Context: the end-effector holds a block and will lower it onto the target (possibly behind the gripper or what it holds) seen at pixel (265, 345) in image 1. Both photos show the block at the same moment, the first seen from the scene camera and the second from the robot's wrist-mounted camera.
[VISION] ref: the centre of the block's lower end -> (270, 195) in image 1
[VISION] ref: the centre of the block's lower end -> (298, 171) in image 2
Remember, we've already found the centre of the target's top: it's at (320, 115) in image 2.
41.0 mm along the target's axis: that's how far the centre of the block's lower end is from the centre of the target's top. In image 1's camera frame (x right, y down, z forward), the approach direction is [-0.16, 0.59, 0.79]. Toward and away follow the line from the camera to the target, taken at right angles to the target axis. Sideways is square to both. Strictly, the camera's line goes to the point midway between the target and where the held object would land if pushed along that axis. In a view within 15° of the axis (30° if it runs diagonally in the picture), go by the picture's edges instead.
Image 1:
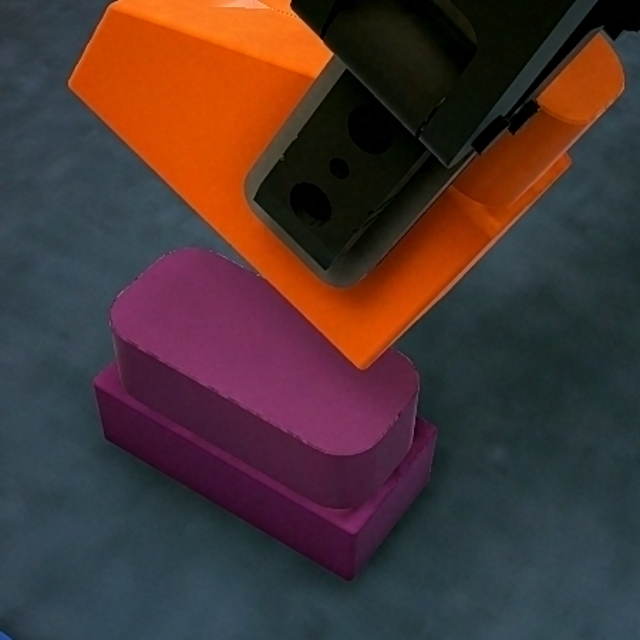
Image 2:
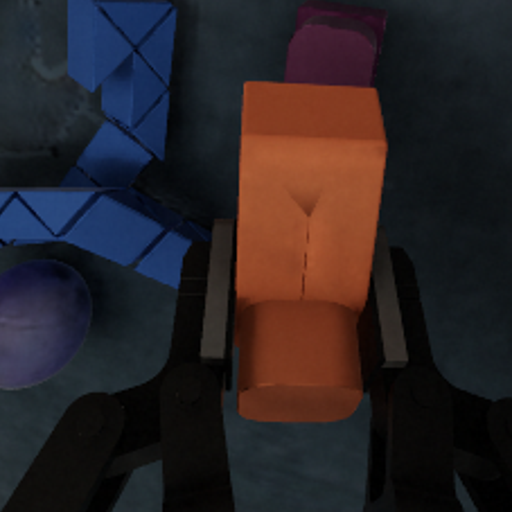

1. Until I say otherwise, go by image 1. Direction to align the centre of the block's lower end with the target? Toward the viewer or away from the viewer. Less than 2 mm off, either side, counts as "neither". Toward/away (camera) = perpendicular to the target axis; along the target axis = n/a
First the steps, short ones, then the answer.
Image 1: leading end at (270, 195), target at (265, 345)
Image 2: leading end at (298, 171), target at (320, 115)
Let g be the gap along the axis, d the offset away from image 1's camera, and s the offset to the right in image 1
s ≈ 1.6 mm
In image 1 it looks 25.0 mm out along the axis: 0.63 g + 0.77 d = 25.0
In image 2 it looks 16.5 mm out along the axis: 0.36 g - 0.73 d + 0.58 s = 16.5
Solving: g = 41.0 mm, d = -1.1 mm
=> neither

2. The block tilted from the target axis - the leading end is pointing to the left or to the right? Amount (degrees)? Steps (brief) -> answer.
Leading end at (270, 195)
10 mm back along its center line: (298, 157)
If it were straight, that would be at (269, 149)
The difference has a component of 29.0 px to the right
At about 6.34 px/mm, that's 29.0 / 6.34 = 4.6 mm
Its rear end leans asin(4.6 / 10) = 27° that way, so its leading end points to the left
=> left, 27°

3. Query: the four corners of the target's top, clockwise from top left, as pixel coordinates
(87, 319), (186, 232), (438, 370), (354, 472)

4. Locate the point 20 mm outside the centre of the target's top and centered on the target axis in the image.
(263, 274)

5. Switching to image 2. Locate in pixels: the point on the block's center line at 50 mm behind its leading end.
(303, 350)

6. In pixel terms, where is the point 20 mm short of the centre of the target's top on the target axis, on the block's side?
(311, 137)

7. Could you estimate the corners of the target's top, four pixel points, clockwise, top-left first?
(290, 20), (379, 33), (348, 200), (271, 184)

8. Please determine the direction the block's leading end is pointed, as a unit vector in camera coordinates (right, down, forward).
[0.00, -0.76, 0.65]

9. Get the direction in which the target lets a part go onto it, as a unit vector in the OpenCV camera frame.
[0.21, -0.41, 0.89]

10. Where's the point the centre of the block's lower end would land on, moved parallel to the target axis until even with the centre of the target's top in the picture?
(319, 121)

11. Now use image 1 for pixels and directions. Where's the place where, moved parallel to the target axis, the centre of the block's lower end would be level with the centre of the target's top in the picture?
(273, 350)
